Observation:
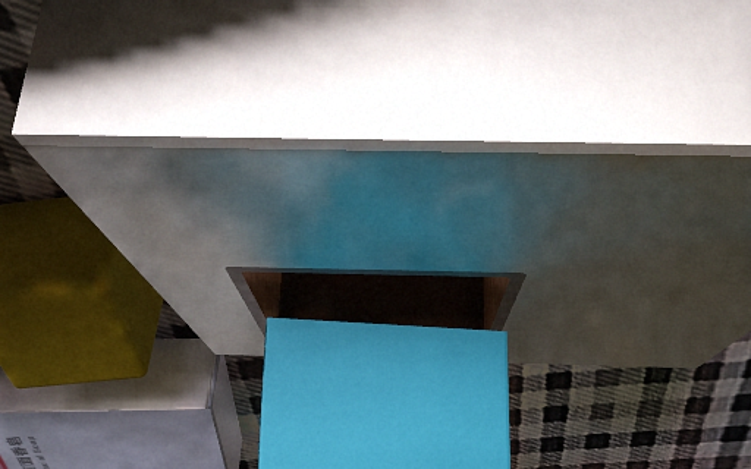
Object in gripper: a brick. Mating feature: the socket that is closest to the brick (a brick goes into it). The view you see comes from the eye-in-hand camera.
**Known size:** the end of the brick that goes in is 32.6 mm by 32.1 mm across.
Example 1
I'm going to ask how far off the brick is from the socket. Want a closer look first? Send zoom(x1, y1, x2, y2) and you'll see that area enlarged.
zoom(130, 29, 570, 469)
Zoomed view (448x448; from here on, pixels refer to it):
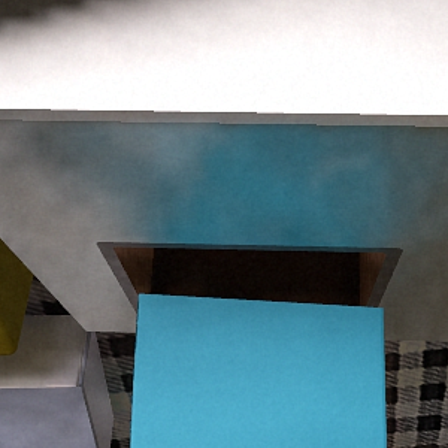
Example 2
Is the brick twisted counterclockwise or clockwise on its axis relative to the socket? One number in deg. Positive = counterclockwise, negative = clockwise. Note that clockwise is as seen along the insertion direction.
-8
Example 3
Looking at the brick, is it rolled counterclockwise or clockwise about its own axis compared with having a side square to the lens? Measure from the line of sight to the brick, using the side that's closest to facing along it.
Clockwise
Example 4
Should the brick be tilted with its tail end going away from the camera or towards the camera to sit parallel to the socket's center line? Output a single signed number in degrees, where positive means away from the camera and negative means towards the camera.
-6
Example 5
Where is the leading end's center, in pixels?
(248, 316)
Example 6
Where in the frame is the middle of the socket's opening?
(251, 289)
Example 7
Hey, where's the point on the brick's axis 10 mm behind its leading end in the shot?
(246, 386)
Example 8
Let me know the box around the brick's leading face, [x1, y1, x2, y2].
[134, 292, 384, 335]
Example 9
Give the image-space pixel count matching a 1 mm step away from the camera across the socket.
1.9
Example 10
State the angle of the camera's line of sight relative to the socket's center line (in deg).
73
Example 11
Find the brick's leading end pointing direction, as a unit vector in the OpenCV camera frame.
[0.03, -0.96, 0.27]
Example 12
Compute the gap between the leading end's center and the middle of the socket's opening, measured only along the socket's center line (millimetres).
4.2
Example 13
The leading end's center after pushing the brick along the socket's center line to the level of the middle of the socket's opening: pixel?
(249, 289)
